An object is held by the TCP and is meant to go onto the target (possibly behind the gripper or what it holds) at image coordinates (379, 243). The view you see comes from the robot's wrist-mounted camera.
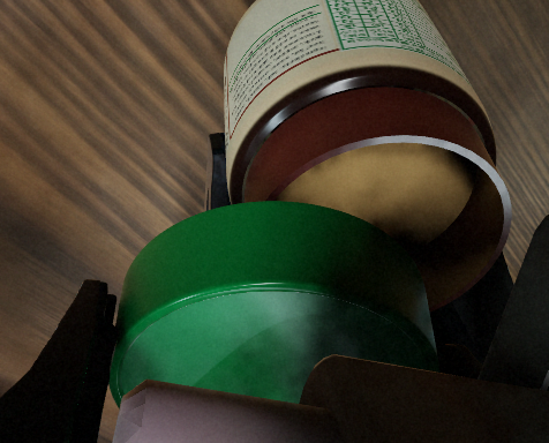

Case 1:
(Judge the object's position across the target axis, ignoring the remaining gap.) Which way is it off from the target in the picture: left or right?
Left
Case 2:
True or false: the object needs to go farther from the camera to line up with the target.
False
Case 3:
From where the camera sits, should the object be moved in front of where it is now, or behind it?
in front
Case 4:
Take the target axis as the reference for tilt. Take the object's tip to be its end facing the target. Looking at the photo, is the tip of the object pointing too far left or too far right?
It's pointing too far right.
